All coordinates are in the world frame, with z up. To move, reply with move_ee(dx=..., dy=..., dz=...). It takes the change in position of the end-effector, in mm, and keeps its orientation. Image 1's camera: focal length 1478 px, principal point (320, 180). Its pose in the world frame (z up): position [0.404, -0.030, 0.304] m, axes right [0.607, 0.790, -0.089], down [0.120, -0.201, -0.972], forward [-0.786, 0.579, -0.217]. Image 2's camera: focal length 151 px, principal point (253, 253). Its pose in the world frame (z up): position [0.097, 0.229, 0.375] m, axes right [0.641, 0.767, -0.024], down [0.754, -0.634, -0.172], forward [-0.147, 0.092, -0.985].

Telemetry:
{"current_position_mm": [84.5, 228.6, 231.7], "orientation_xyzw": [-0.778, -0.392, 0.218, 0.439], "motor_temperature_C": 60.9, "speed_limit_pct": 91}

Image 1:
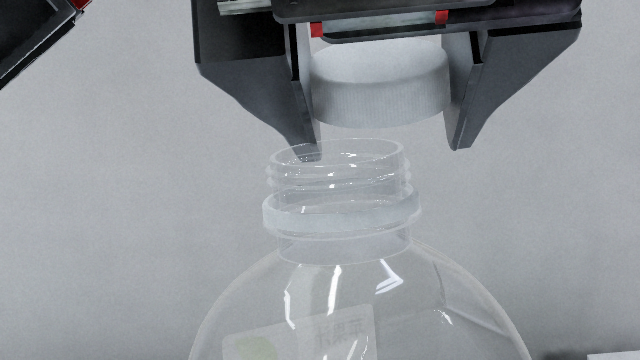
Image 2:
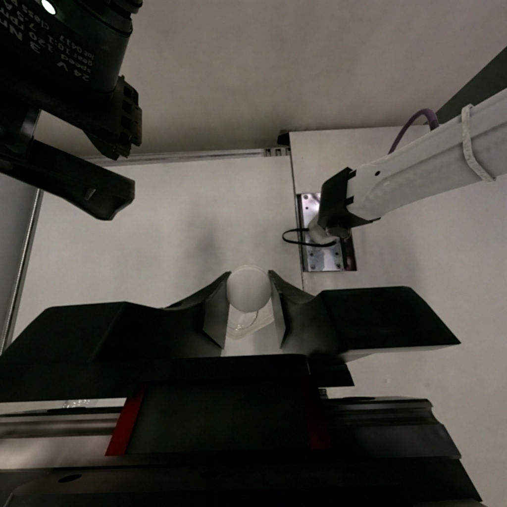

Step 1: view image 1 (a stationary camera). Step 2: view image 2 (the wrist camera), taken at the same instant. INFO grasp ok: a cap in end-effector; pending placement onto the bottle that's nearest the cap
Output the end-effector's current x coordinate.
84.5 mm

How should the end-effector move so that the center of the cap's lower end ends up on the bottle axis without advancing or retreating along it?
move_ee(dx=10.2, dy=-23.7, dz=0.0)
